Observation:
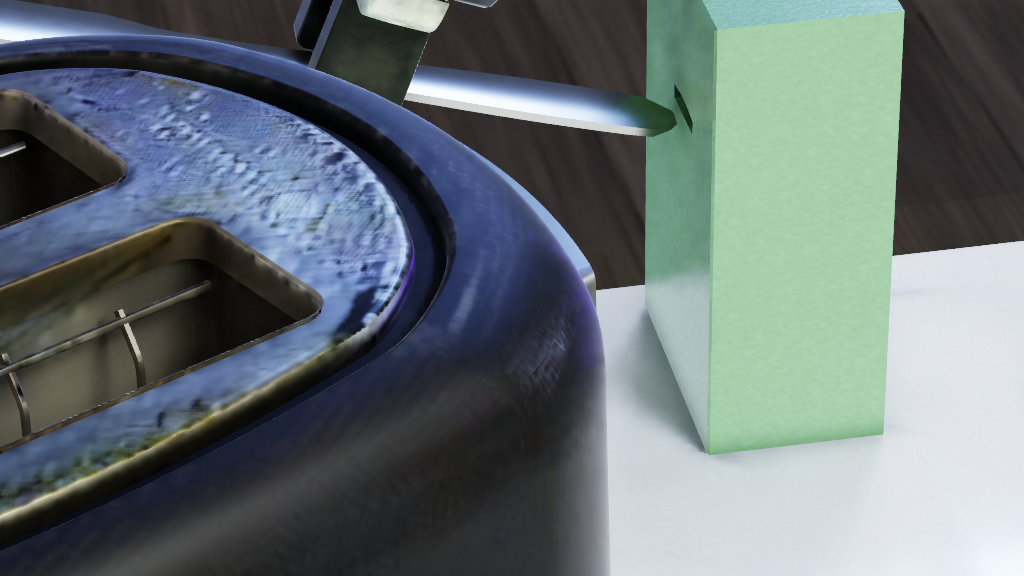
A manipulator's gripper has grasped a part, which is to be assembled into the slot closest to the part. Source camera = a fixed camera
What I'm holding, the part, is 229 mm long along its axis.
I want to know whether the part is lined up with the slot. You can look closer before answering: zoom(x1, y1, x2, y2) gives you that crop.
zoom(410, 0, 720, 310)
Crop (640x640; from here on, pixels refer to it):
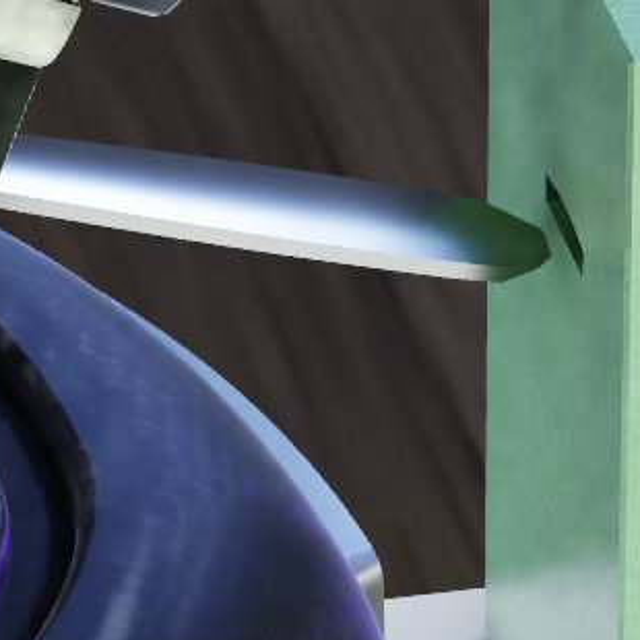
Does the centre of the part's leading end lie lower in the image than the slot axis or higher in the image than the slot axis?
lower
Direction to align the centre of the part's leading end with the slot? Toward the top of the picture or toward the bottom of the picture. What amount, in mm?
up, 3 mm
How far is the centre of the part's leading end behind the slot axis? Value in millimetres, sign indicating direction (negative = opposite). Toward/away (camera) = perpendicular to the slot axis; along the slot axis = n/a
8
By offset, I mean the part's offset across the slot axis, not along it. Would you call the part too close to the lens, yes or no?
No
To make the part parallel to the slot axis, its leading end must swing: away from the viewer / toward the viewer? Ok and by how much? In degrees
toward, 6 degrees
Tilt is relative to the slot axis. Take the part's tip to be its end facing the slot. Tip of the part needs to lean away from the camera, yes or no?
No
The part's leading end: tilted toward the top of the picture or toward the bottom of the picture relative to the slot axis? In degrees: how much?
down, 14 degrees
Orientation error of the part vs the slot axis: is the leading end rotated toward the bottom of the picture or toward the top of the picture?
down
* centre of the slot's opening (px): (564, 221)
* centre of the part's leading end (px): (543, 246)
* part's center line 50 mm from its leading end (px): (111, 183)
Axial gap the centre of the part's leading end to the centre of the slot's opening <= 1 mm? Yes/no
yes
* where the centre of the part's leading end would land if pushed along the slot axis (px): (552, 246)
